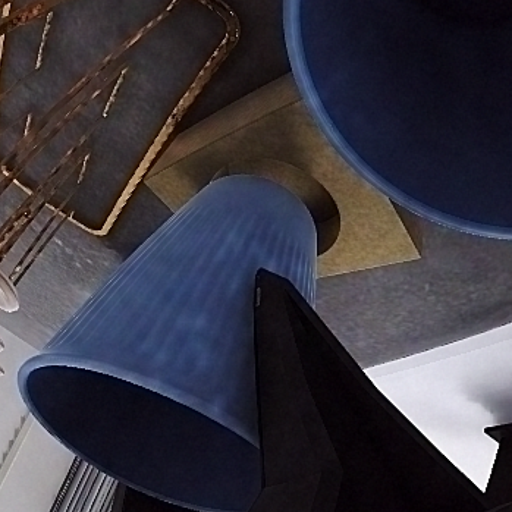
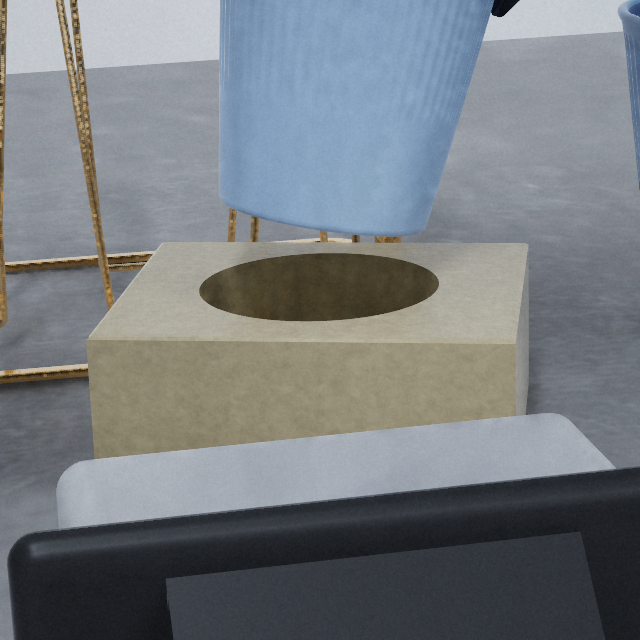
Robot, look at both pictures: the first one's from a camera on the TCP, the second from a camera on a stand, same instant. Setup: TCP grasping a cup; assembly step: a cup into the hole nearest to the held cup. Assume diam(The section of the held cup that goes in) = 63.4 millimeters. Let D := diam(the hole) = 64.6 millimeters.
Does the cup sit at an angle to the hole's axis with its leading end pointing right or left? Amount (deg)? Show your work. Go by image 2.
Leading end at x=321, y=215
50 mm back along its center line: x=349, y=30
If it were straight, that would be at x=315, y=30
The difference has a component of 34.4 px right
At about 3.79 px/mm, that's 34.4 / 3.79 = 9.1 mm
Its back end leans asin(9.1 / 50) = 10° that way, so its leading end points left
So: Left, 10°
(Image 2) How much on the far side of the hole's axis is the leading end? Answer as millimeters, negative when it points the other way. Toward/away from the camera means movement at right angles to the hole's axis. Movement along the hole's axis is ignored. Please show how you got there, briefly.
Image 2: leading end at x=321, y=215, hole at x=319, y=285
Image 1: leading end at x=252, y=231, hole at x=272, y=214
Let g be the gap along the axis, d the offset away from image 2's camera, and s the offset to the right in image 2
s ≈ 1.4 mm
In image 2 it looks 18.9 mm out along the axis: 0.96 g + 0.28 d = 18.9
In image 1 it looks -4.8 mm across the axis (right is positive): -0.87 d + 0.49 s = -4.8
Solving: g = 17.8 mm, d = 6.3 mm
So: 6.3
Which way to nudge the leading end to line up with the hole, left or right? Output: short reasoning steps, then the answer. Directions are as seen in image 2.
Leading end at x=321, y=215, hole at x=319, y=285
Gap along the axis ≈ 17.9 mm
Pushed straight in, it lands at x=324, y=278
Its miss has a component of 5.3 px right
Scale that way ≈ 3.69 px/mm
Offset = 5.3 / 3.69 = 1.4 mm
So: Left
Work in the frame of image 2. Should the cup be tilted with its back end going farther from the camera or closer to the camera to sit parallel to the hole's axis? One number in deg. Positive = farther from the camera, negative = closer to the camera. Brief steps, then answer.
If it were straight, the cup would be seen about 76° from end-on
It's seen about 81° from end-on
Its back end leans 81 - 76 = 5° farther from the camera, so its leading end points closer to the camera
So: -5
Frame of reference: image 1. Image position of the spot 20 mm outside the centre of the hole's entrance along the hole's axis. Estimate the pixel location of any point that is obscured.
x=258, y=245
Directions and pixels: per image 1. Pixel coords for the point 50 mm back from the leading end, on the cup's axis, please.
x=214, y=313
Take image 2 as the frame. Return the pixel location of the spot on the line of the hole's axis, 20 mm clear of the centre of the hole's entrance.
x=316, y=213
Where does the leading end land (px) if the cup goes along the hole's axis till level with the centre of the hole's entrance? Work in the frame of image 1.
x=265, y=204
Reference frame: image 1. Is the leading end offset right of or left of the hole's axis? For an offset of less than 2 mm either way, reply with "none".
Left
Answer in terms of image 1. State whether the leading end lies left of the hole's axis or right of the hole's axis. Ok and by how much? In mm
Left, 4.9 mm
